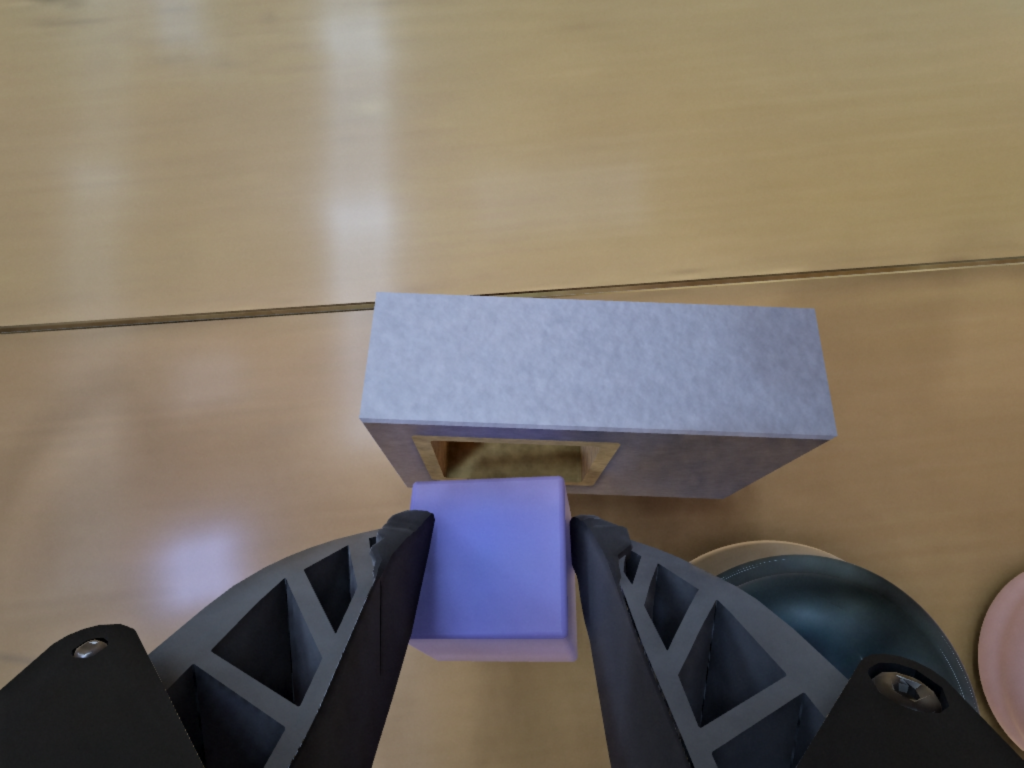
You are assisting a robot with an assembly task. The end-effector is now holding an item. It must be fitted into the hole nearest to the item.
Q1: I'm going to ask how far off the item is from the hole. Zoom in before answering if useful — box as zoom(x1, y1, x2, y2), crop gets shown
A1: zoom(300, 340, 700, 740)
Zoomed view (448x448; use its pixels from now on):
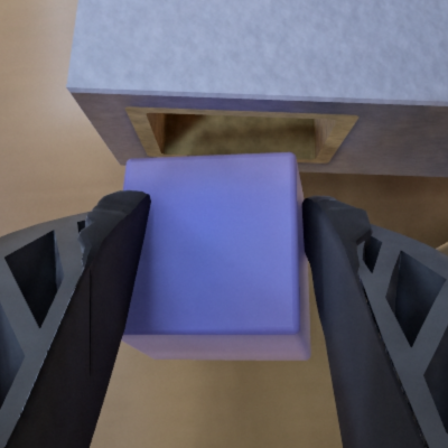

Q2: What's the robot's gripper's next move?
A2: Swing the item's tail end 11° away from the camera, pivoting on its leading end. Twist it 10° clockwise, as seen from its tail end. Shift the item 3 mm right and 5 mm toward the camera. Then slide it straight in.

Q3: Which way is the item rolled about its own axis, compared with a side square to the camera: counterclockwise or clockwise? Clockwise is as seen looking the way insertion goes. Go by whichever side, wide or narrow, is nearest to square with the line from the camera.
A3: counterclockwise

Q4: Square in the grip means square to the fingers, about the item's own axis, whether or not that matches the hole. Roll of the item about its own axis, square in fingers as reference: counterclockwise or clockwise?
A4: counterclockwise
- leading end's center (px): (222, 183)
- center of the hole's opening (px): (239, 138)
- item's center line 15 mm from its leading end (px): (219, 264)
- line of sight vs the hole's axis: 76°
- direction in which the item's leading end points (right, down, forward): [0.02, -0.84, 0.54]
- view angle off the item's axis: 69°

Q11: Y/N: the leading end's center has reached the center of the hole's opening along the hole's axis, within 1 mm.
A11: no
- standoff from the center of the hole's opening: 7 mm
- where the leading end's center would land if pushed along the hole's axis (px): (224, 145)
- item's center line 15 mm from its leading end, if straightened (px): (219, 266)
